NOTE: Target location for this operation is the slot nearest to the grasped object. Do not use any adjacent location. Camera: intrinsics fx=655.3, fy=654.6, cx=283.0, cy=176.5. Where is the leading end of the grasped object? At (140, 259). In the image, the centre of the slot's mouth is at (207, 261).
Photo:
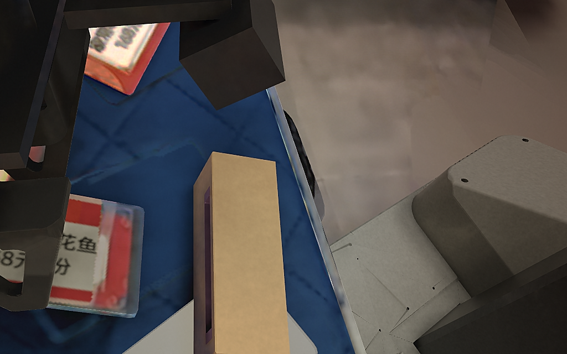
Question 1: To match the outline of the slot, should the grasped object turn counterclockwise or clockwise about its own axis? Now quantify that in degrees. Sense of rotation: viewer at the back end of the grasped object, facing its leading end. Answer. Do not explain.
clockwise, 13.2 degrees
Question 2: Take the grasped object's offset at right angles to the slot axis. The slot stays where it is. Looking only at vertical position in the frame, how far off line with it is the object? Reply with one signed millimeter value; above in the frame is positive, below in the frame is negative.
-2.1 mm
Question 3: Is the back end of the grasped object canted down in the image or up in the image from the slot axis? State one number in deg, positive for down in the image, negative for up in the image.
-3.3
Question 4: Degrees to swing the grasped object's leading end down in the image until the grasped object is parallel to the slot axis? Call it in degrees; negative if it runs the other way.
-3.3
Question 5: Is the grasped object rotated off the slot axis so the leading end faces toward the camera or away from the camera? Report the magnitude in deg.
toward, 1.5 degrees
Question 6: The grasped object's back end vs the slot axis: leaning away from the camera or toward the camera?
away
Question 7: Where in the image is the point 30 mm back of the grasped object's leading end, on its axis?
(71, 248)
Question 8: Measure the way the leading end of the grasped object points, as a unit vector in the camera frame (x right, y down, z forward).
[0.92, 0.20, 0.33]
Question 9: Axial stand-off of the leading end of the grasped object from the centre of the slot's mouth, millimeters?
29.8 mm
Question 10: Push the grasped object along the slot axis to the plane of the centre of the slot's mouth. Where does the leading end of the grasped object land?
(205, 265)
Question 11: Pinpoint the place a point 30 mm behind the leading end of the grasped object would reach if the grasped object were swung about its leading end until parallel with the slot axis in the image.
(70, 252)
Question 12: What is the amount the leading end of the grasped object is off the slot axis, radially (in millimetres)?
3.2 mm
